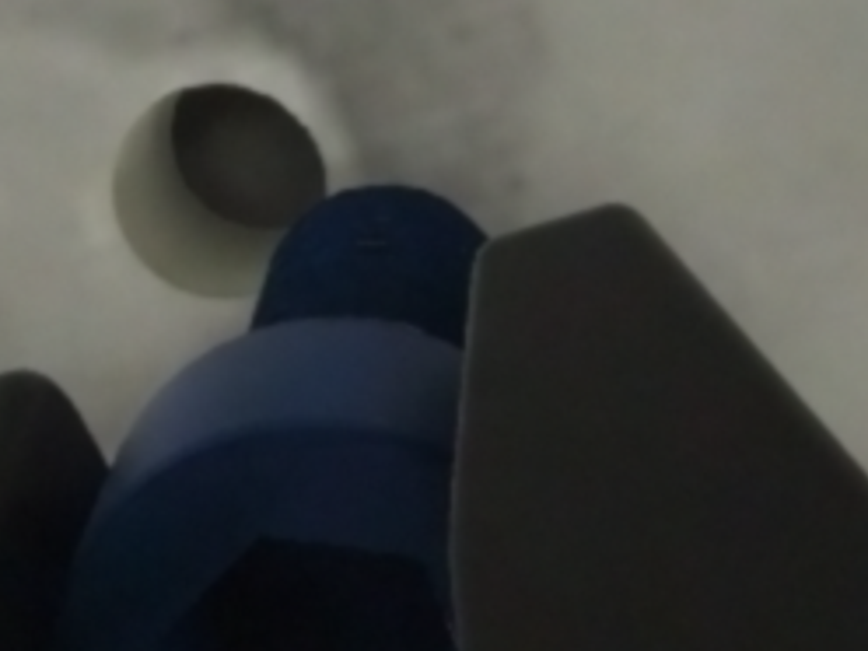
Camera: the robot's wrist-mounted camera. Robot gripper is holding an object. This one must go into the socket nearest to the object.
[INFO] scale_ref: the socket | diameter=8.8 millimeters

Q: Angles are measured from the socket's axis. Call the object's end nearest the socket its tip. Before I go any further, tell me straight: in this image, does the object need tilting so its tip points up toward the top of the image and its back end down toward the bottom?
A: No

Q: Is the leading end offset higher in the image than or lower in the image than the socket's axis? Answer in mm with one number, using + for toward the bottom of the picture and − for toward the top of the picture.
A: 0

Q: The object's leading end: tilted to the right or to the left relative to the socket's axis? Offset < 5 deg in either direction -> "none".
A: none

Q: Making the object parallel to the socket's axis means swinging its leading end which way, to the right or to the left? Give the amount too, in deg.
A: 2 deg right

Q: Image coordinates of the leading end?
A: [386, 295]

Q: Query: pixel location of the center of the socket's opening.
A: [219, 191]

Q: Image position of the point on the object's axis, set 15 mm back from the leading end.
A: [355, 464]

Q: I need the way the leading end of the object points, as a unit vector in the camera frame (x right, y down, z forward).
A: [0.08, -0.32, 0.94]

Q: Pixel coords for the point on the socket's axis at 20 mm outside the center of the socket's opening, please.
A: [126, 303]

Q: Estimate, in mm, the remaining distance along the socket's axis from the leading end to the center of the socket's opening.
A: Unclear when looking along the axis: roughly 12 to 23 mm. A side view would help.

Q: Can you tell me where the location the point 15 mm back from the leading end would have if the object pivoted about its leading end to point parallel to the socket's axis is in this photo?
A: [335, 417]

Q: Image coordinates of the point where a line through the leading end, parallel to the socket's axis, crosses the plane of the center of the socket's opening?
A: [432, 185]

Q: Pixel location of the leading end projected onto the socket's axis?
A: [128, 301]
